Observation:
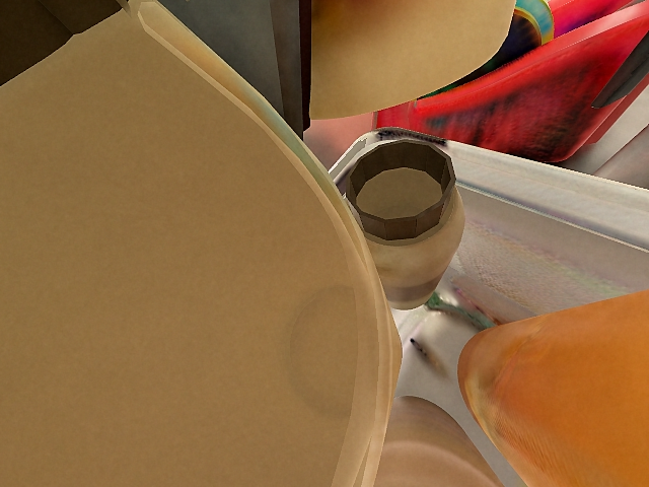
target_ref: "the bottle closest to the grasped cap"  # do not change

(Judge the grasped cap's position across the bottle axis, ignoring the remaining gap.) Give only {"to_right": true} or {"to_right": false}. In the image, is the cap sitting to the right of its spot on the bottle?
{"to_right": false}
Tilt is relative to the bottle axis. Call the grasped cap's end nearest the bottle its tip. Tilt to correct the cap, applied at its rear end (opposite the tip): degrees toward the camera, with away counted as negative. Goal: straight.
13°
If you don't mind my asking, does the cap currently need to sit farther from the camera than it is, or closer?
farther
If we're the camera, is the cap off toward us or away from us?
toward us
